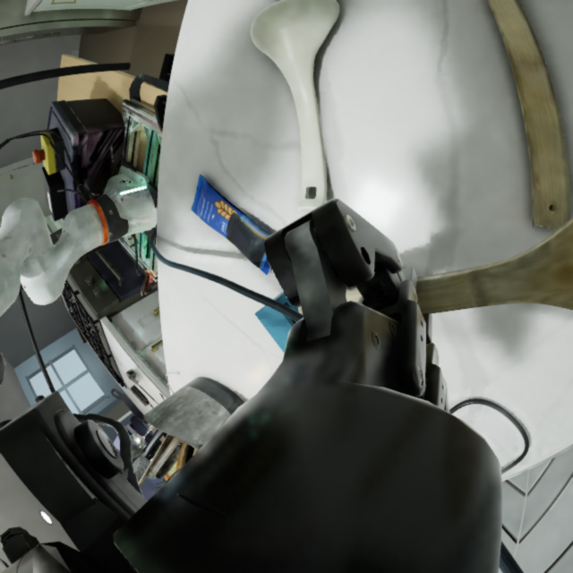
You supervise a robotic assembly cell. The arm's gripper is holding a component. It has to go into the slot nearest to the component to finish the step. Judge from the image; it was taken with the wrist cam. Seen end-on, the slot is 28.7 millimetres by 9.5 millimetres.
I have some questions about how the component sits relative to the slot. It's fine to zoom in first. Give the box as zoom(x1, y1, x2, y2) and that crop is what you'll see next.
zoom(240, 270, 340, 370)
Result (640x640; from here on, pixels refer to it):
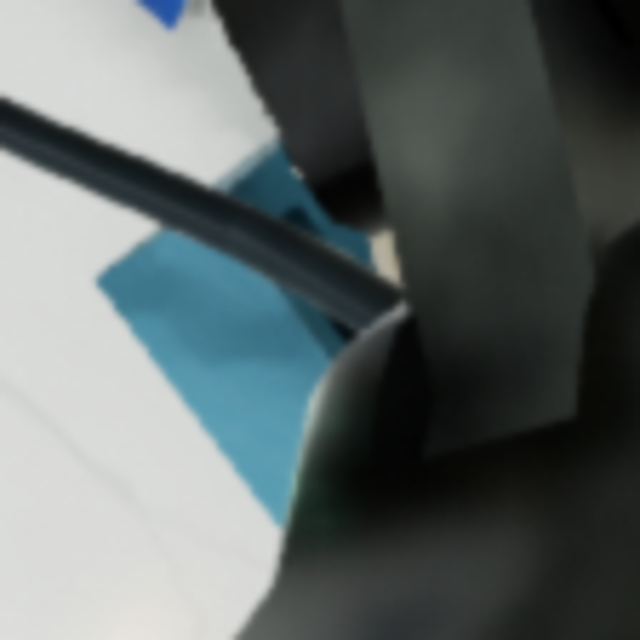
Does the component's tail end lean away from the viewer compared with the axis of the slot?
no
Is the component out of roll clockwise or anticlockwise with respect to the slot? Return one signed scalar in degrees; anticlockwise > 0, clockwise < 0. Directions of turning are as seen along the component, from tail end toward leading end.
-3
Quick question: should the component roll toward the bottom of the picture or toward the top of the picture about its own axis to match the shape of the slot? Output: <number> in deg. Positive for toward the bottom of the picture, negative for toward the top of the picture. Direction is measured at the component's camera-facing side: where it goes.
3
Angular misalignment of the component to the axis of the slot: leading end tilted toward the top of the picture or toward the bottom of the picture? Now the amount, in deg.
up, 13 deg
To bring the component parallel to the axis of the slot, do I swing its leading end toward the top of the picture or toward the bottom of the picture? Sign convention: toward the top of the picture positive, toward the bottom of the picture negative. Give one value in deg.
-13
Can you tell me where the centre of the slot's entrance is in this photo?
(336, 292)
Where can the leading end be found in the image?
(398, 265)
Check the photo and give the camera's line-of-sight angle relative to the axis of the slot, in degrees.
43 deg
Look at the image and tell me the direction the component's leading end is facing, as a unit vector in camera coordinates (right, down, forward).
[-0.53, 0.13, 0.84]
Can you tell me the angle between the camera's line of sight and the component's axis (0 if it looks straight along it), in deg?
35 deg
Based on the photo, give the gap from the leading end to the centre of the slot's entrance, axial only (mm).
14.8 mm
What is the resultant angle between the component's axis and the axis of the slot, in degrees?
17 deg
